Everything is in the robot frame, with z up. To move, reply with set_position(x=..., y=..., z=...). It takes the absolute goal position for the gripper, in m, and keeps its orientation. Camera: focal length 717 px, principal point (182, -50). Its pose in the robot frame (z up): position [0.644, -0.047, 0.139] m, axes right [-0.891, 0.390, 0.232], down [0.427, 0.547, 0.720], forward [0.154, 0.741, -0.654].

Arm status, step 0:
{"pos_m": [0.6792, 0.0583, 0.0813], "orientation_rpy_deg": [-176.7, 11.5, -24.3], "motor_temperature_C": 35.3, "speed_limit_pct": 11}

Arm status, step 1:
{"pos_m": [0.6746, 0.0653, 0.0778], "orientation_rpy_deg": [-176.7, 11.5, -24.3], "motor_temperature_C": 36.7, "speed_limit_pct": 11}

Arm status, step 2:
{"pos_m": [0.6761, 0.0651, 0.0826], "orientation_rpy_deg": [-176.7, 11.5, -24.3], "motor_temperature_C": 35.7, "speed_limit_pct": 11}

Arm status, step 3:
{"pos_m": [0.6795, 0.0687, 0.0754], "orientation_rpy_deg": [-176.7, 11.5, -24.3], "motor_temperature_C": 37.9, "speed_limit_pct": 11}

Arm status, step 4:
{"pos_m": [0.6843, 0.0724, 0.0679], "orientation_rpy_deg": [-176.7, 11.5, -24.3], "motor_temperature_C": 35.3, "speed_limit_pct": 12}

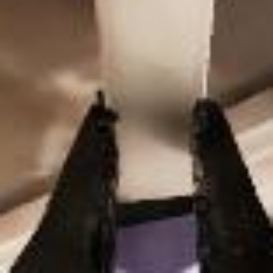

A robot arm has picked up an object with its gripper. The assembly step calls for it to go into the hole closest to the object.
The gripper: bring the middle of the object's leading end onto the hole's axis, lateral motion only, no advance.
set_position(x=0.6840, y=0.0725, z=0.0682)
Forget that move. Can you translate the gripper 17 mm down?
set_position(x=0.6843, y=0.0724, z=0.0509)
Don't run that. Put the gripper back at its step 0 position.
set_position(x=0.6792, y=0.0583, z=0.0813)
